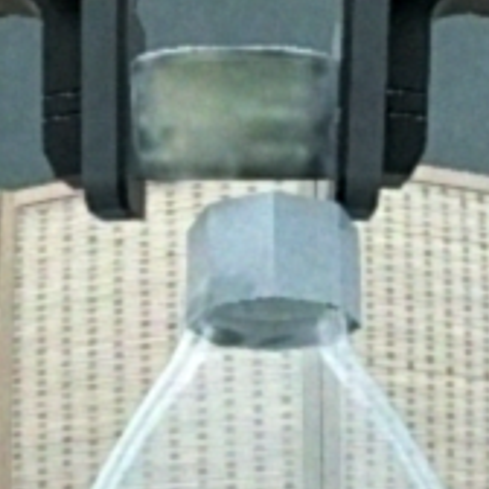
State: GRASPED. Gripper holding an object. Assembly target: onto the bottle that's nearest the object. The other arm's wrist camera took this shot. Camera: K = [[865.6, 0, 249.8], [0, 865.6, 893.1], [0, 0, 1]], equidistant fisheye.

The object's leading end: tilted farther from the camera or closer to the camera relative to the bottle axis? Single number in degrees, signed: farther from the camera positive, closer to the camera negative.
33

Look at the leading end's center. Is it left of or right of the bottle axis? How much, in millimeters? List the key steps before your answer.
Leading end at [234, 175], bottle at [273, 227]
Gap along the axis ≈ 10.2 mm
Pushed straight on, it lands at [235, 227]
Its miss has a component of 38.0 px left
Scale that way ≈ 6.5 px/mm
Offset = 38.0 / 6.5 = 5.8 mm
So: 5.8 mm left

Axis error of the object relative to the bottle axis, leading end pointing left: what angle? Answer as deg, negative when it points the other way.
1
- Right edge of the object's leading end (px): [338, 177]
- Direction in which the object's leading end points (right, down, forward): [-0.01, 0.63, 0.78]
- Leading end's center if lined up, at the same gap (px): [272, 175]
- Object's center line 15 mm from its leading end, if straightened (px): [234, 104]
